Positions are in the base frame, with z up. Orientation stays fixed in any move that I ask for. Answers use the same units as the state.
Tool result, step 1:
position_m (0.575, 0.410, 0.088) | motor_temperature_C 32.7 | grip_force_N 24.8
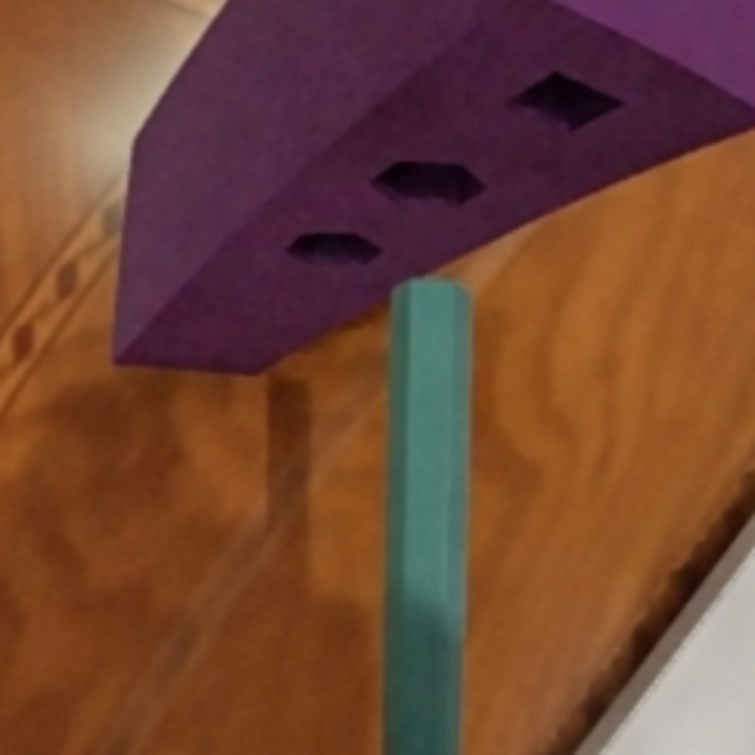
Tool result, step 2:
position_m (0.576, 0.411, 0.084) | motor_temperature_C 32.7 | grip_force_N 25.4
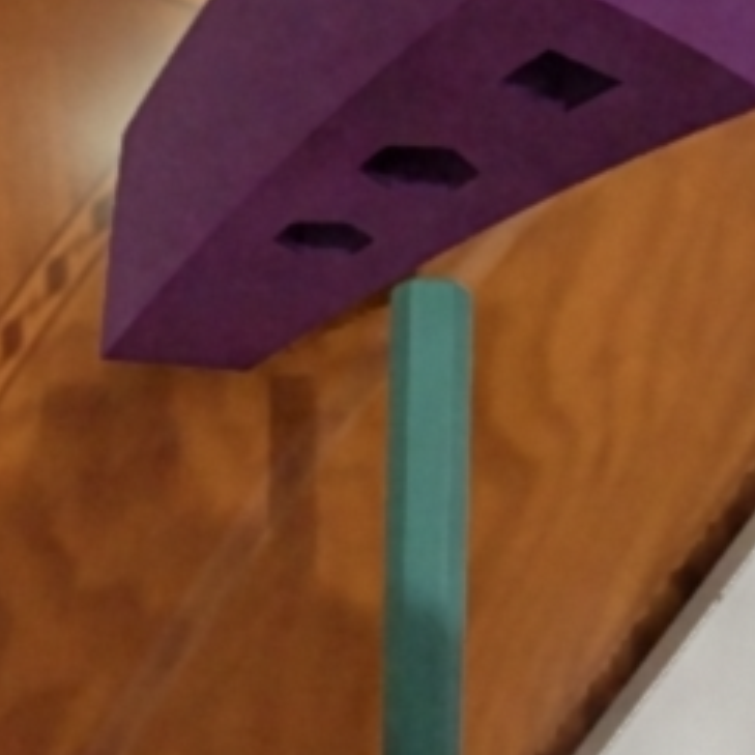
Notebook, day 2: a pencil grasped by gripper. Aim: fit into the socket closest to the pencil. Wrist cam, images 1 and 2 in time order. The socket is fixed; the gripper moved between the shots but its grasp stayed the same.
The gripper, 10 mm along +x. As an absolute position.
(0.586, 0.411, 0.084)
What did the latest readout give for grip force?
25.4 N
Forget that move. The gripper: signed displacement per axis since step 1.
(0.001, 0.001, -0.004)
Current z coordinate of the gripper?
0.084
